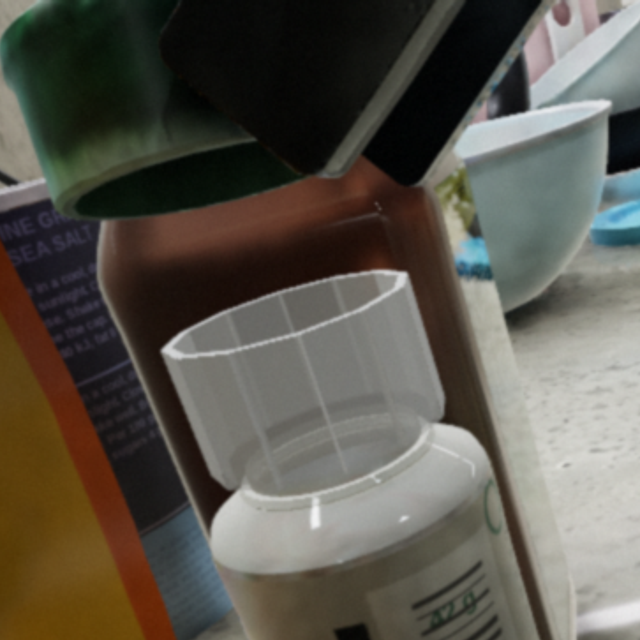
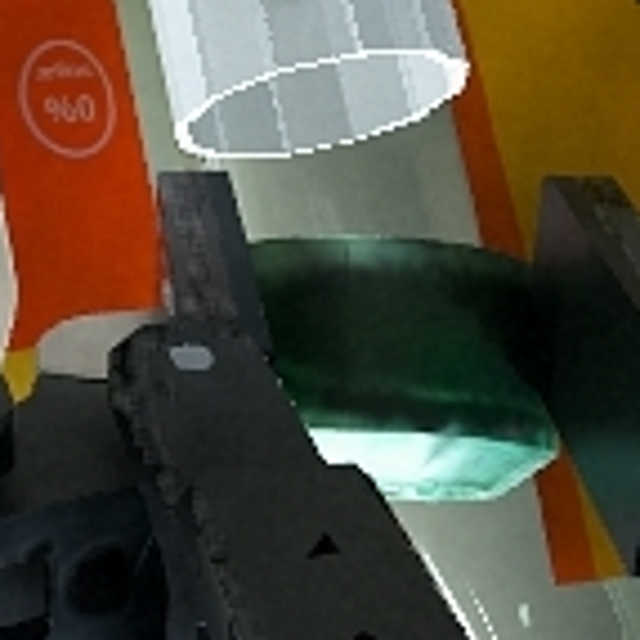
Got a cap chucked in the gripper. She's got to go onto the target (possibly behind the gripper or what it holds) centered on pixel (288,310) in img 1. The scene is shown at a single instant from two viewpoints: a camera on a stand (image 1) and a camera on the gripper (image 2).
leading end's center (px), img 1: (220, 180)
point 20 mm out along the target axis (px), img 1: (235, 160)
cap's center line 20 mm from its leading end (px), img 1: (169, 21)
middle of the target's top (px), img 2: (320, 108)
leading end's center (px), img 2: (360, 270)
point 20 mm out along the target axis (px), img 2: (362, 282)
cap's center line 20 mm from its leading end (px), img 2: (361, 461)
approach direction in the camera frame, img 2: [-0.18, -0.91, 0.37]
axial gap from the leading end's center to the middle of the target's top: 0.018 m
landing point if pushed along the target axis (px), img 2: (322, 114)
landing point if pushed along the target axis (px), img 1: (268, 315)
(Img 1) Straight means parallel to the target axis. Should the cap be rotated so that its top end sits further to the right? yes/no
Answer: no
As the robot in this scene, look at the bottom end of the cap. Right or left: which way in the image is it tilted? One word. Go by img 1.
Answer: left
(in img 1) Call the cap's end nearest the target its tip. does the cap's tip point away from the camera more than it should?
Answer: no
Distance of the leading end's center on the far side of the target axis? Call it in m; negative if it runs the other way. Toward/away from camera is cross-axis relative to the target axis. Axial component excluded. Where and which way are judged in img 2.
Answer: 0.003
